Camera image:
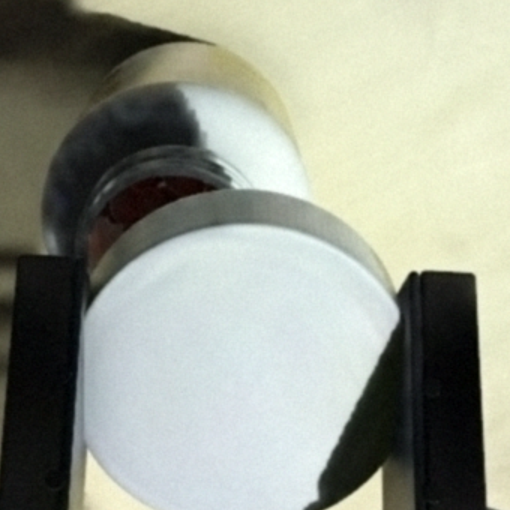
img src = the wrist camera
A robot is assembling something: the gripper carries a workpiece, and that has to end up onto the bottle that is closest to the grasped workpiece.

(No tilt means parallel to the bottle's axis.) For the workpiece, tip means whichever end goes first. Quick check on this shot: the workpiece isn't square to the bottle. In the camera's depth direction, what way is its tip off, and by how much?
Toward the camera, 4.6°
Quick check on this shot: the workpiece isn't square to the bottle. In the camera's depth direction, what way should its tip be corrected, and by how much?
Away from the camera, 4.6°
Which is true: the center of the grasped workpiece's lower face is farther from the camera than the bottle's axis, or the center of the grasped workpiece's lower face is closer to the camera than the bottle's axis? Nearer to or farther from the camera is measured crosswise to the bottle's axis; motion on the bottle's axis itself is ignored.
closer
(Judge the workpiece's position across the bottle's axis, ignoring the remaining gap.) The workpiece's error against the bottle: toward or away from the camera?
Toward
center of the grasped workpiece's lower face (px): [240, 342]
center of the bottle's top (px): [171, 257]
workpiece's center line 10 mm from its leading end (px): [242, 381]
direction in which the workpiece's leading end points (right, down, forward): [-0.02, -0.40, 0.92]
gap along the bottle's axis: 68 mm
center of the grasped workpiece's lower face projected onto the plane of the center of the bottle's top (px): [234, 199]
